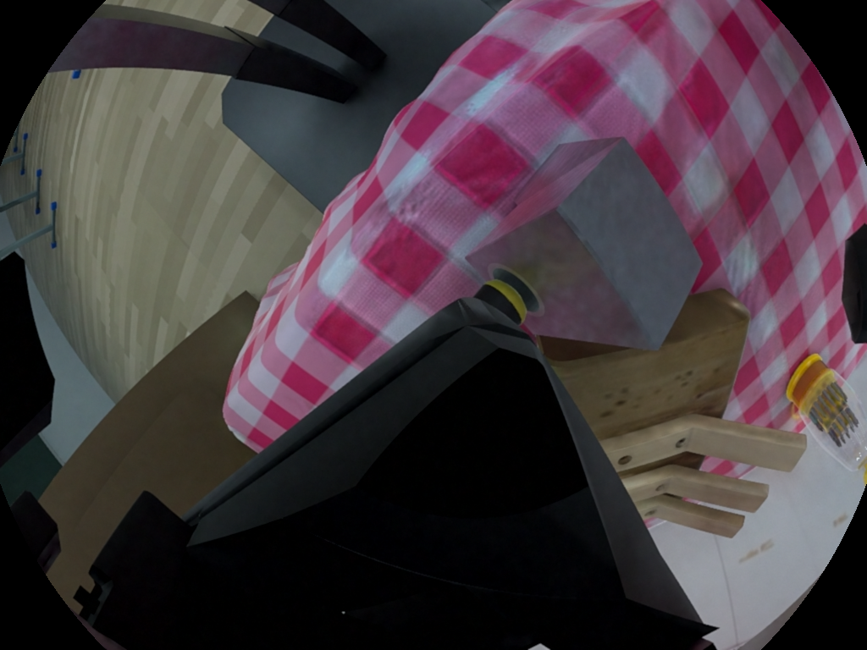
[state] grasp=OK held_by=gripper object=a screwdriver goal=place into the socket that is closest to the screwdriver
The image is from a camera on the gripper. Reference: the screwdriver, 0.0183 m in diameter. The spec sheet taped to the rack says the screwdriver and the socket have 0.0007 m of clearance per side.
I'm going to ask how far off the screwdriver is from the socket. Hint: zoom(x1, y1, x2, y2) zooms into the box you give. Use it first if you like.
zoom(490, 240, 590, 340)
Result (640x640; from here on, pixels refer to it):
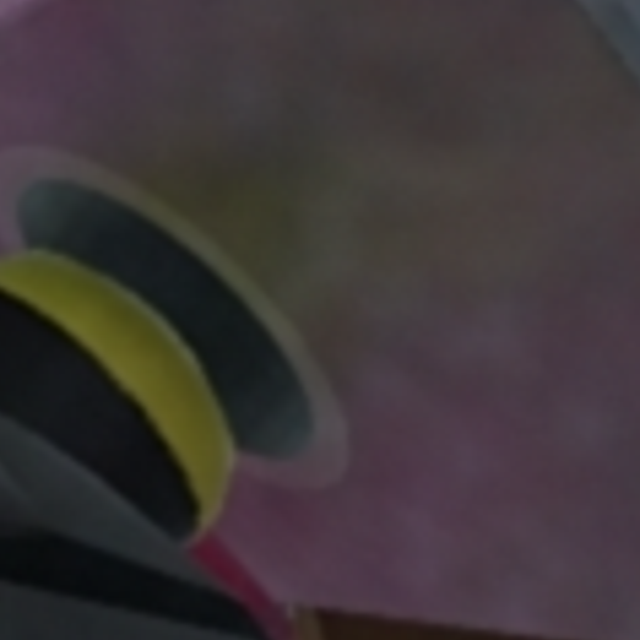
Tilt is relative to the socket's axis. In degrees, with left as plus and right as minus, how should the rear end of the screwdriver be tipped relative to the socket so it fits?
-3°
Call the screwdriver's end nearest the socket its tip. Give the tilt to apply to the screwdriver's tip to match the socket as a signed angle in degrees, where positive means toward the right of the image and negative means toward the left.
-3°
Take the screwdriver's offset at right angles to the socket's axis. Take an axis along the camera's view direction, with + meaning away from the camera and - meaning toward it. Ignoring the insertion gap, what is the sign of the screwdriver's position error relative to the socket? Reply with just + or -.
+
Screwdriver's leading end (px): (140, 349)
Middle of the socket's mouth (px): (161, 322)
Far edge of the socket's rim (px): (119, 369)
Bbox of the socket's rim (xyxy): [16, 178, 314, 459]
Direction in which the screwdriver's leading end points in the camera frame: [0.73, -0.67, 0.11]
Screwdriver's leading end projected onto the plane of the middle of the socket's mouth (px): (144, 344)
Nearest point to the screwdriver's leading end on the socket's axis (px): (157, 328)
